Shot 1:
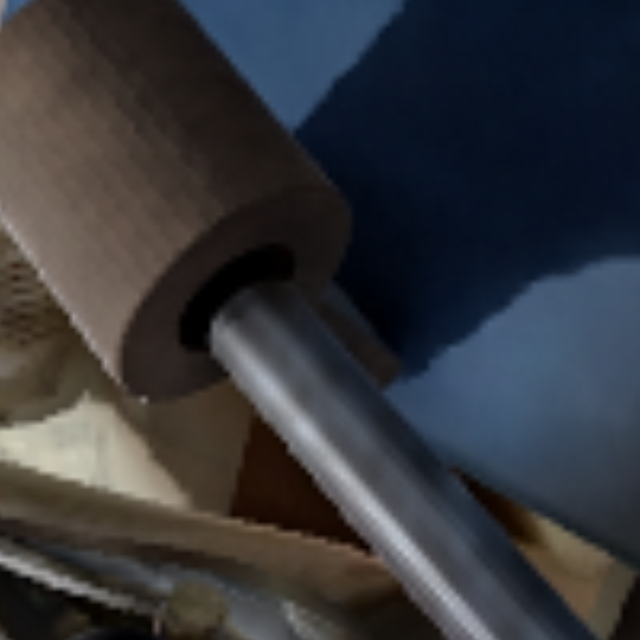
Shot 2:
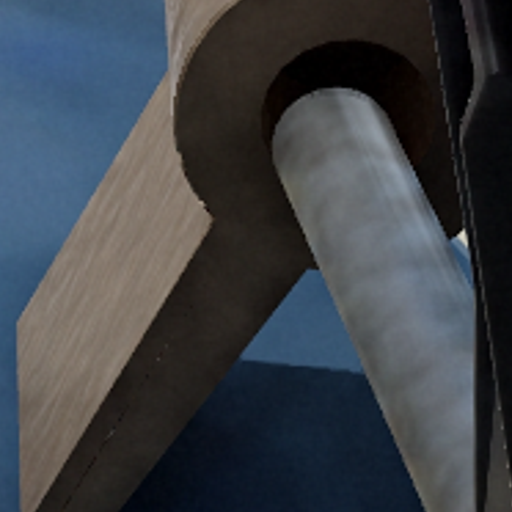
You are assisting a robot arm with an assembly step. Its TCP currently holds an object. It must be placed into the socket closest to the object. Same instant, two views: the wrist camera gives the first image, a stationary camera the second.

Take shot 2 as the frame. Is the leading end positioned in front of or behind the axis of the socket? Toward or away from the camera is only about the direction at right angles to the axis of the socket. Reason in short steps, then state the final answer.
Shot 2: leading end at [331, 142], socket at [348, 118]
Shot 1: leading end at [248, 314], socket at [236, 298]
Let g be the gap along the axis, d the offset away from shot 2's camera, and s the offset to the right in shot 2
s ≈ -2.1 mm
In shot 2 it looks 2.3 mm out along the axis: 0.44 g + 0.9 d = 2.3
In shot 1 it looks 2.8 mm out along the axis: 0.88 g + 0.32 d - 0.36 s = 2.8
Solving: g = 1.7 mm, d = 1.7 mm
Answer: Behind
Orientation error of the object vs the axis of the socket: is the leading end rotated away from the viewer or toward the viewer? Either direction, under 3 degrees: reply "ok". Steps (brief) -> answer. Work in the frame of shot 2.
If it were straight, the object would be seen about 27° from end-on
It's seen about 23° from end-on
Its rear end leans 27 - 23 = 4° toward the viewer, so its leading end points away from the viewer
Answer: Away
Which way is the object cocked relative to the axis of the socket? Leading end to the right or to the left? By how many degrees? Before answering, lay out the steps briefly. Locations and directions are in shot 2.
Leading end at [331, 142]
50 mm back along its center line: [409, 310]
If it were straight, that would be at [354, 356]
The difference has a component of 59.7 px to the right
At about 9.68 px/mm, that's 59.7 / 9.68 = 6.2 mm
Its rear end leans asin(6.2 / 50) = 7° that way, so its leading end points to the left
Answer: Left, 7 degrees
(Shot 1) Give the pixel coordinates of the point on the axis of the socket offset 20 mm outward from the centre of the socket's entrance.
[316, 399]
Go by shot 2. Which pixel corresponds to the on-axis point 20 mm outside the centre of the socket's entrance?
[357, 201]
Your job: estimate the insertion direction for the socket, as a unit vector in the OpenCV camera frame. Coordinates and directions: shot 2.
[-0.02, -0.45, 0.89]
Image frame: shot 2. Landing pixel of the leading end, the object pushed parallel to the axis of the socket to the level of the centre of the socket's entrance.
[330, 135]
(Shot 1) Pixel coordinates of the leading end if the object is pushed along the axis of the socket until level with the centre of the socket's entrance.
[241, 305]
